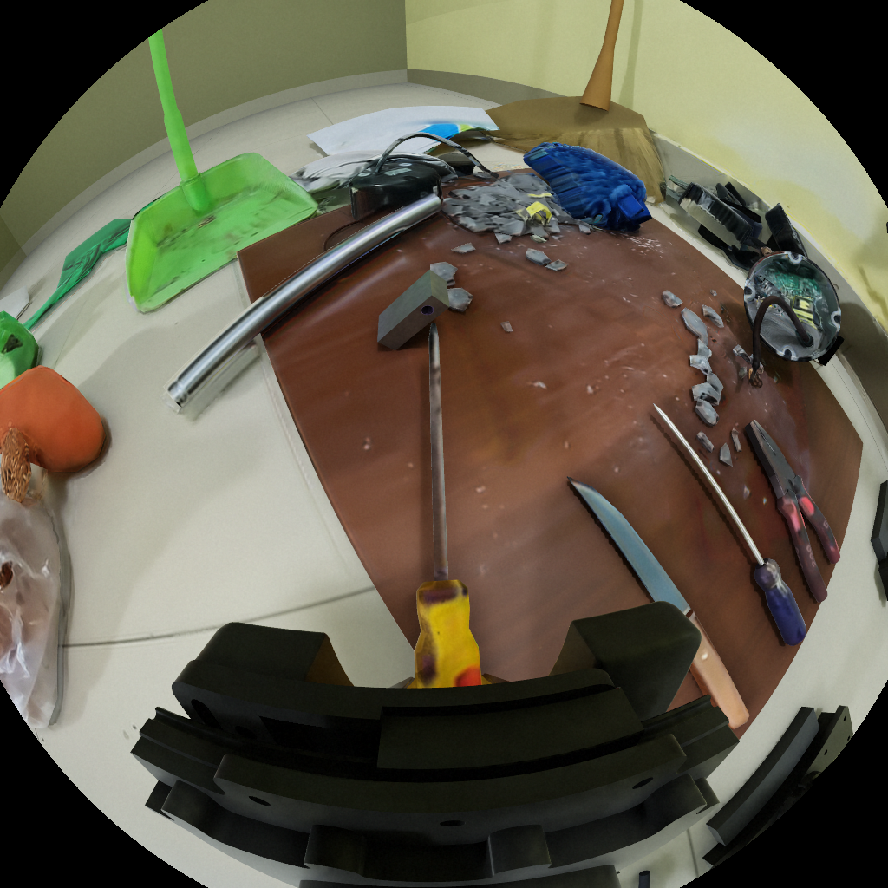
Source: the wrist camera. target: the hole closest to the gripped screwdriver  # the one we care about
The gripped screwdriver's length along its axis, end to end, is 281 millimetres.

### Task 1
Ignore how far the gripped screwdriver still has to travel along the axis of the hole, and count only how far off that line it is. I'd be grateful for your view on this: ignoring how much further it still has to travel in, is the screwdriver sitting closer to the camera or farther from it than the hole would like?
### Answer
closer
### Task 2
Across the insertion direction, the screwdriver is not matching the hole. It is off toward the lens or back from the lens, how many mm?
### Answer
Toward the lens, 2.9 mm.
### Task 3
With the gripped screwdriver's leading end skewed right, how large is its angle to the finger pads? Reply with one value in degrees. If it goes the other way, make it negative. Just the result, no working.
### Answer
-1
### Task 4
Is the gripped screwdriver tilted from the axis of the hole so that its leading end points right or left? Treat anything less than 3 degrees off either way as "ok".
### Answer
ok
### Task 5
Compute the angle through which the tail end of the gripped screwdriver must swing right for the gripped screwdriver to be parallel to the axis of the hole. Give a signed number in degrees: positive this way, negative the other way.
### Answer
1
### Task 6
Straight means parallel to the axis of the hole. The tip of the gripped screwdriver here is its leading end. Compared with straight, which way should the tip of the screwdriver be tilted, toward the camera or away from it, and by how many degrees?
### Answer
Away from the camera, 2°
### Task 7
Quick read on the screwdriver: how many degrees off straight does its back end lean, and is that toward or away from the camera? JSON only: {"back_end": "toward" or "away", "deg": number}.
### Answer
{"back_end": "away", "deg": 2}
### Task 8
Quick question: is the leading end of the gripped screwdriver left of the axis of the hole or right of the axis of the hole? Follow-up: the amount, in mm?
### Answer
right, 3.2 mm
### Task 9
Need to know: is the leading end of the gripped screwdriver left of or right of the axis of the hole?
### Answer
right
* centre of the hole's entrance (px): (427, 310)
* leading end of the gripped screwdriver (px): (433, 324)
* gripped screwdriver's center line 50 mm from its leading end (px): (437, 389)
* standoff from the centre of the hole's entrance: 17.5 mm
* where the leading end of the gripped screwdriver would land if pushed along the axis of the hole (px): (431, 306)
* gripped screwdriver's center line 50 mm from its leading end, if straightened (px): (438, 388)
